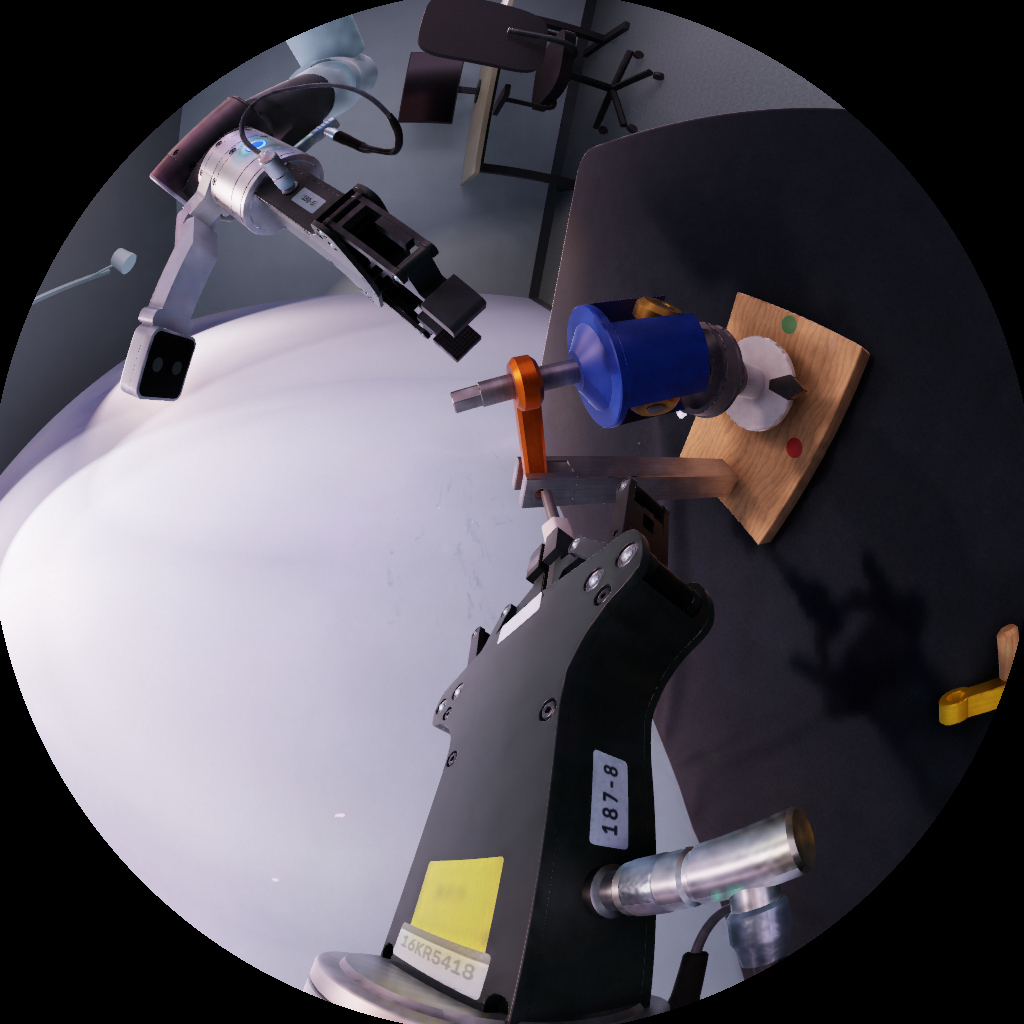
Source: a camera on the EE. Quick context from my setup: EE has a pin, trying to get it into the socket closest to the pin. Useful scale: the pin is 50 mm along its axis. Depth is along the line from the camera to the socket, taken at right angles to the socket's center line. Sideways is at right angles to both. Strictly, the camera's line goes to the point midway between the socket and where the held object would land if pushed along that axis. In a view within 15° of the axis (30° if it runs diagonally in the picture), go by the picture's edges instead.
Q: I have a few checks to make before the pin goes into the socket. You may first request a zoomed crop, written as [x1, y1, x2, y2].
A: [490, 450, 590, 550]
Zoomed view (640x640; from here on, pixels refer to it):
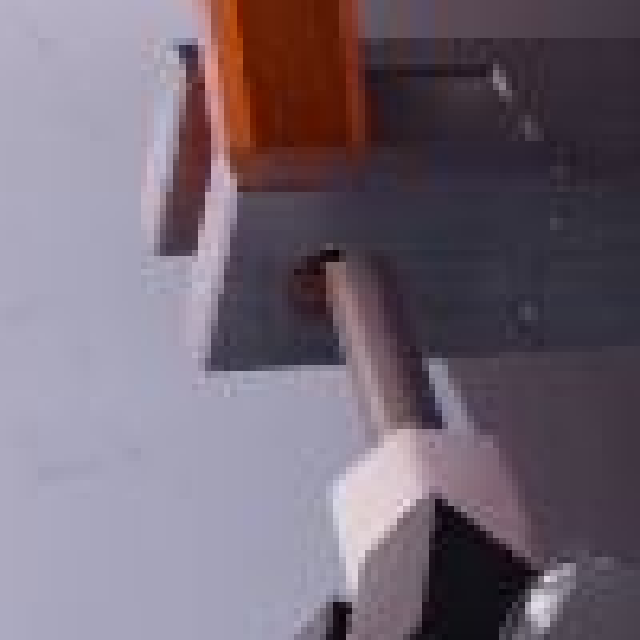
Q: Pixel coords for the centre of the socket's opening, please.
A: x=328, y=279
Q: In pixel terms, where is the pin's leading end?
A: x=360, y=275
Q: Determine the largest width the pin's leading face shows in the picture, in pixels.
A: 73 px
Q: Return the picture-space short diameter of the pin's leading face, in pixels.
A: 59 px
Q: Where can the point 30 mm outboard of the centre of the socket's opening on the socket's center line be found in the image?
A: x=445, y=528
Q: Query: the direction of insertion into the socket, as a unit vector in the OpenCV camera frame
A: [-0.23, -0.66, 0.72]
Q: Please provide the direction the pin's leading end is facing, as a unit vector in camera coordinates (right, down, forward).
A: [-0.09, -0.60, 0.79]
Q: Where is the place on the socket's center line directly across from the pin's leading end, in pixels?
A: x=343, y=311
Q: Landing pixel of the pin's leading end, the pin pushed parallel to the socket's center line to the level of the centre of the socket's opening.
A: x=344, y=244
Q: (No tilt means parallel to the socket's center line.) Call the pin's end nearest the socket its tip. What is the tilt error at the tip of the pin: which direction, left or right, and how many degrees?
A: Right, 6°
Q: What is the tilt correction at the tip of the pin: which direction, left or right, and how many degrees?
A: Left, 6°
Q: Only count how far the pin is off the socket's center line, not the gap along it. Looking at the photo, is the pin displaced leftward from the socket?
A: No
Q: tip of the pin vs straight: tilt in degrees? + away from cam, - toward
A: +8°
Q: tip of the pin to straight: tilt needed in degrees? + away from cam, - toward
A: -8°
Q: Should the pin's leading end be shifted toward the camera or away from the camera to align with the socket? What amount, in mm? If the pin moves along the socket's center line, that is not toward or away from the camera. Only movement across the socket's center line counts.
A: away, 2.9 mm
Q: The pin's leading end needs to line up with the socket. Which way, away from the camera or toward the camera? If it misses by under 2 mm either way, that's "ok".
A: away
